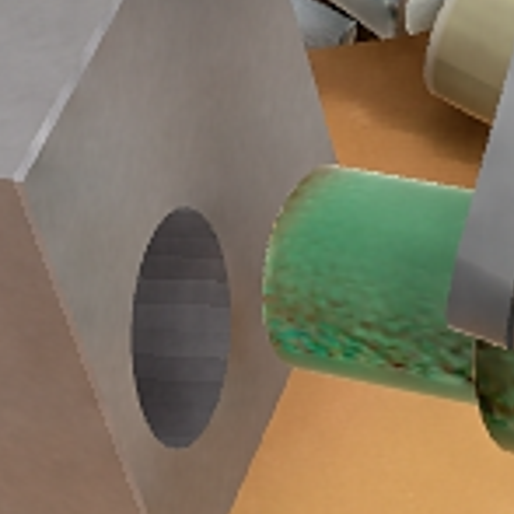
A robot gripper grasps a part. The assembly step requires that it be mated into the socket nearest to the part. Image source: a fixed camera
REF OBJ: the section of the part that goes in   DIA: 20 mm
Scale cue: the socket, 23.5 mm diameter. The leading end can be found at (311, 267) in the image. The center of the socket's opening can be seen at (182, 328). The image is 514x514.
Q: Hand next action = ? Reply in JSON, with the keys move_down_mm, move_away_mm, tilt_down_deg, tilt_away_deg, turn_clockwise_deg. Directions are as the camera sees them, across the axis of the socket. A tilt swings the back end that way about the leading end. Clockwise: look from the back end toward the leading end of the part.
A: {"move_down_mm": 6.6, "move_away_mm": 0.3, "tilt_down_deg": -7, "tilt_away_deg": 6, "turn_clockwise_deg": 0}
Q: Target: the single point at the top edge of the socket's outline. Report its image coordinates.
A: (187, 206)
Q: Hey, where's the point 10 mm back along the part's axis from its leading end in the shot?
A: (404, 283)
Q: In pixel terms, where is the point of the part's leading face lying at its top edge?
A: (326, 163)
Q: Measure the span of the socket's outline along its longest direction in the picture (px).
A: 241 px
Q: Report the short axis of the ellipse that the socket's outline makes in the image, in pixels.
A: 99 px
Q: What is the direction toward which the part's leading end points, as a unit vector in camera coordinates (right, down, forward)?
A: [-0.93, -0.19, 0.32]
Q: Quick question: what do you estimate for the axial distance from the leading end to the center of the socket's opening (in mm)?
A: 13.2 mm
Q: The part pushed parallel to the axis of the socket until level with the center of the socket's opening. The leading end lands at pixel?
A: (184, 261)
